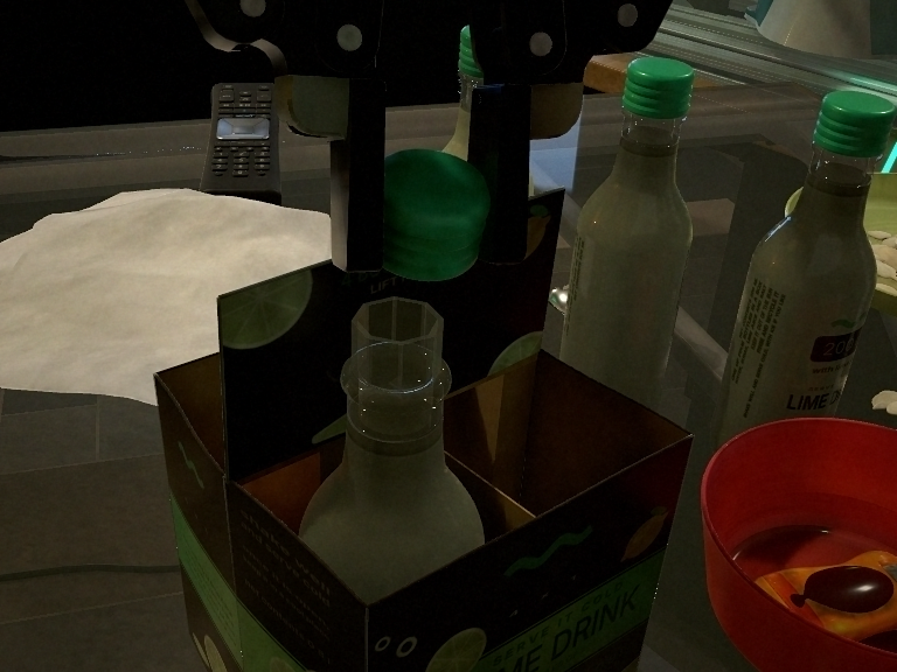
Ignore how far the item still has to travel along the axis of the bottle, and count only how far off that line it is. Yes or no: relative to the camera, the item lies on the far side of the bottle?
Yes
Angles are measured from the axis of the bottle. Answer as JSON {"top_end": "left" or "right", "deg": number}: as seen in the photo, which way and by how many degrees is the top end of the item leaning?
{"top_end": "right", "deg": 7}
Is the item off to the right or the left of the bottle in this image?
The right
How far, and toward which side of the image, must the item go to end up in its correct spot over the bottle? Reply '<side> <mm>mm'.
left 4.3mm
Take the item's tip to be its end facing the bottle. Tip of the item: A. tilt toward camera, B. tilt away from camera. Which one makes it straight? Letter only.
A
